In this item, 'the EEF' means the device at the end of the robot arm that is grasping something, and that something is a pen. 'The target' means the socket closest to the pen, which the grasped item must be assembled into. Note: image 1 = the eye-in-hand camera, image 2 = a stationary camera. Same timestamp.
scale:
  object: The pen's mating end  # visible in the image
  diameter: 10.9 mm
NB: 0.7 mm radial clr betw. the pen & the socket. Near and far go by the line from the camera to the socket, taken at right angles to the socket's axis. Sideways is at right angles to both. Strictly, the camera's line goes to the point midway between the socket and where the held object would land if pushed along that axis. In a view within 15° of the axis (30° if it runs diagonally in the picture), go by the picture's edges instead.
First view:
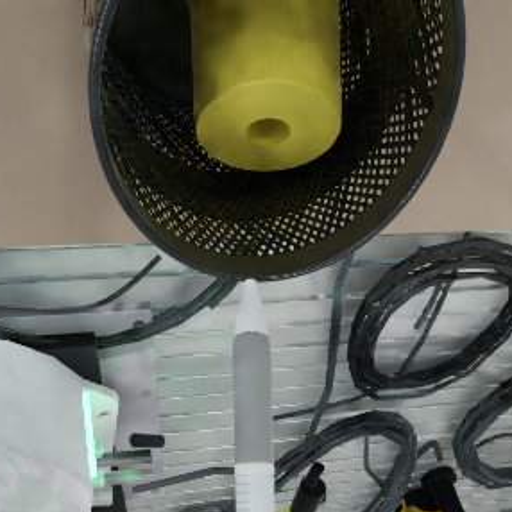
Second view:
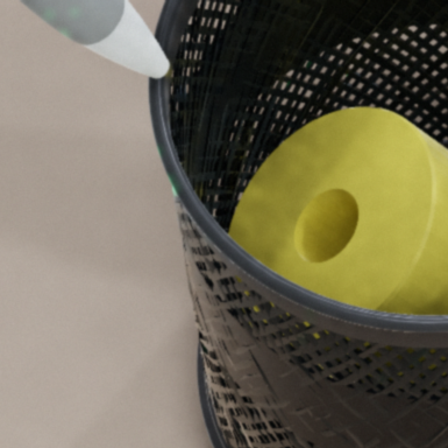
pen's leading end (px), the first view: [250, 281]
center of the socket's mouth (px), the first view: [268, 132]
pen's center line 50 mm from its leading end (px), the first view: [254, 463]
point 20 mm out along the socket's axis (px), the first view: [270, 206]
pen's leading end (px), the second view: [160, 69]
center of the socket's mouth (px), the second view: [326, 225]
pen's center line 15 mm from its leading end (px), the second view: [100, 18]
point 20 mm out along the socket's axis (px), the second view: [245, 171]
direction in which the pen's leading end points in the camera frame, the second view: [0.55, 0.40, 0.73]
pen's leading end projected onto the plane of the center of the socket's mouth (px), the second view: [330, 185]
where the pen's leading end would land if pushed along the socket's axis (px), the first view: [245, 127]

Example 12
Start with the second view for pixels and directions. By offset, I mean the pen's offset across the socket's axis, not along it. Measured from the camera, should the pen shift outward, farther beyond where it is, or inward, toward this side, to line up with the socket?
Inward

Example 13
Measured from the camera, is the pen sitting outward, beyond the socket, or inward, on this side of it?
Outward

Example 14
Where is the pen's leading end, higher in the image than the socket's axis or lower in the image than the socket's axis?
higher

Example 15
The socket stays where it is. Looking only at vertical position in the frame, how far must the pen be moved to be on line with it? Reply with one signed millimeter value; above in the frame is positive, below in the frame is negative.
-5.4 mm

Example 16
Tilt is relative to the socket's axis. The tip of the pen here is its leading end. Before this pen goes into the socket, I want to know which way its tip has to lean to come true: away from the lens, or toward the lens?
Toward the lens

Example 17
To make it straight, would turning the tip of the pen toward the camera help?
Yes

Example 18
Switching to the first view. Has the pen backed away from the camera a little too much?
No
